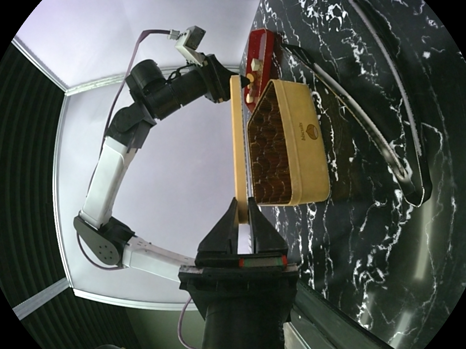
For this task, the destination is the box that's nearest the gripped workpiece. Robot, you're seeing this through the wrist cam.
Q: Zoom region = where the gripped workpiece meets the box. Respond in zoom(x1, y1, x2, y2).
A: zoom(160, 20, 410, 270)
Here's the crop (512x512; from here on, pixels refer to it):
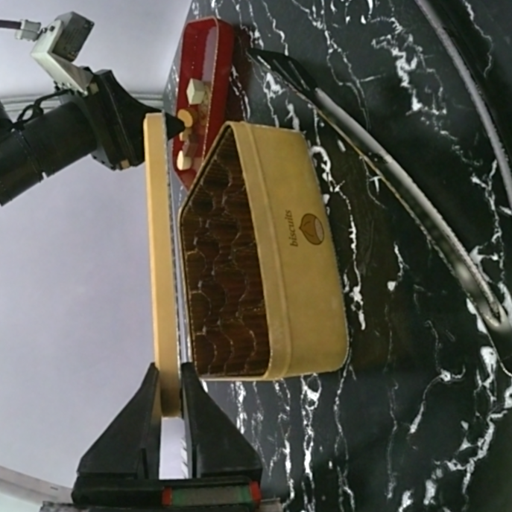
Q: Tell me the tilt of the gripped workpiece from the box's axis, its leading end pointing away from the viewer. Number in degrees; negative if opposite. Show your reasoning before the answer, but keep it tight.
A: If it were straight, the gripped workpiece would be seen about 77° from end-on
It's seen about 90° from end-on
Its back end leans 90 - 77 = 13° away from the viewer, so its leading end points toward the viewer
=> -13
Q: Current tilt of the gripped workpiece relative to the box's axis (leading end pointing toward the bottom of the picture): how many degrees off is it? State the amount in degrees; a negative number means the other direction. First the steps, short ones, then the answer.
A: Leading end at x=177, y=277
10 mm back along its center line: x=164, y=278
If it were straight, that would be at x=164, y=278
The difference has a component of 0.4 px toward the bottom of the picture
At about 1.34 px/mm, that's 0.4 / 1.34 = 0.3 mm
Its back end leans asin(0.3 / 10) = 2° that way, so its leading end points toward the top of the picture
=> -2
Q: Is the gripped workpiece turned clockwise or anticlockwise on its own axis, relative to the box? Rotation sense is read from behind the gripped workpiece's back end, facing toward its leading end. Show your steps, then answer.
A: Across its leading end, its midline runs from x=170, y=167 to x=183, y=404
Matched to the box, that would run from x=170, y=170 to x=183, y=405
So it's rolled about 3° clockwise
=> clockwise
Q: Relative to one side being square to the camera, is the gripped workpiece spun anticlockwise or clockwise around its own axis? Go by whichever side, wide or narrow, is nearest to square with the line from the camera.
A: anticlockwise
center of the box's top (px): x=210, y=268
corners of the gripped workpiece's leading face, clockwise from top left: x=164, y=92, x=173, y=210, x=183, y=391, x=184, y=431
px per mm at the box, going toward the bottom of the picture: 1.2
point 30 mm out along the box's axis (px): x=175, y=269
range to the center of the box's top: 30.3 cm
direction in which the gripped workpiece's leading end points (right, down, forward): [1.00, -0.05, -0.08]
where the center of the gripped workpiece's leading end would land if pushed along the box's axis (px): x=219, y=276
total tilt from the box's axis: 14°
